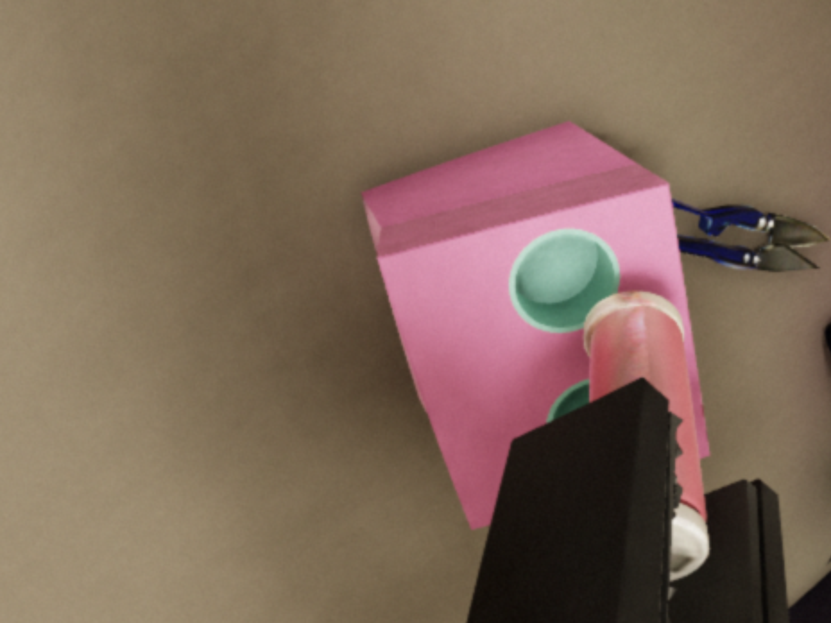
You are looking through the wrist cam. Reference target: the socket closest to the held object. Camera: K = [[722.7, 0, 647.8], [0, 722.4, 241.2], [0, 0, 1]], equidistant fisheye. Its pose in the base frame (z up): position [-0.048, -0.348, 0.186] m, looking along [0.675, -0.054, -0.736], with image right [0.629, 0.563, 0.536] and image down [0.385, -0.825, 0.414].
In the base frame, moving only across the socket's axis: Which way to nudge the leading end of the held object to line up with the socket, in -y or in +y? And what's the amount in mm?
-y, 1.6 mm
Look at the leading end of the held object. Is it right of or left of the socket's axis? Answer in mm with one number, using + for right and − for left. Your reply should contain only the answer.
11.4
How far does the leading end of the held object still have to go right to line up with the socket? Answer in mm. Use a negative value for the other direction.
-11.4
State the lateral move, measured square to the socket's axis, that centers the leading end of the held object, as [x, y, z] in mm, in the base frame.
[-12.4, -1.6, -4.0]
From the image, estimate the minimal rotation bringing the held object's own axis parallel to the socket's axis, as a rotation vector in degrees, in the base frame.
[-20, 3, -6]
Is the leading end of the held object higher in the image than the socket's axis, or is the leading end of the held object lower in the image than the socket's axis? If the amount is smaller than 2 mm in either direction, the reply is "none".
Lower
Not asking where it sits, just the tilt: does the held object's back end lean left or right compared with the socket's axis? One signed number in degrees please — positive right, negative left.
-15
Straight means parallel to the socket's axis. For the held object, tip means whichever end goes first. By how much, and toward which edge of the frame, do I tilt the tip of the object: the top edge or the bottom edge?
15° toward the bottom edge
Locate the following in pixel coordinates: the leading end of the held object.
(633, 327)
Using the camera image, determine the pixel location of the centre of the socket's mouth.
(565, 282)
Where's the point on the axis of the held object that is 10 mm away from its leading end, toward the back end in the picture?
(634, 358)
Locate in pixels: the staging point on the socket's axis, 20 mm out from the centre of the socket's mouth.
(585, 314)
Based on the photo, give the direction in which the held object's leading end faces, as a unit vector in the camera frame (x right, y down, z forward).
[-0.05, -0.53, 0.84]
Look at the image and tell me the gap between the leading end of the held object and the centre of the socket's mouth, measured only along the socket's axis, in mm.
15.2 mm
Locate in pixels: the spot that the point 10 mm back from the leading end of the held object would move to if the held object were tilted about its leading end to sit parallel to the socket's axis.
(647, 346)
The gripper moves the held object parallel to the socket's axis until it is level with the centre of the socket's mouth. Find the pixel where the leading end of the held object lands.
(614, 302)
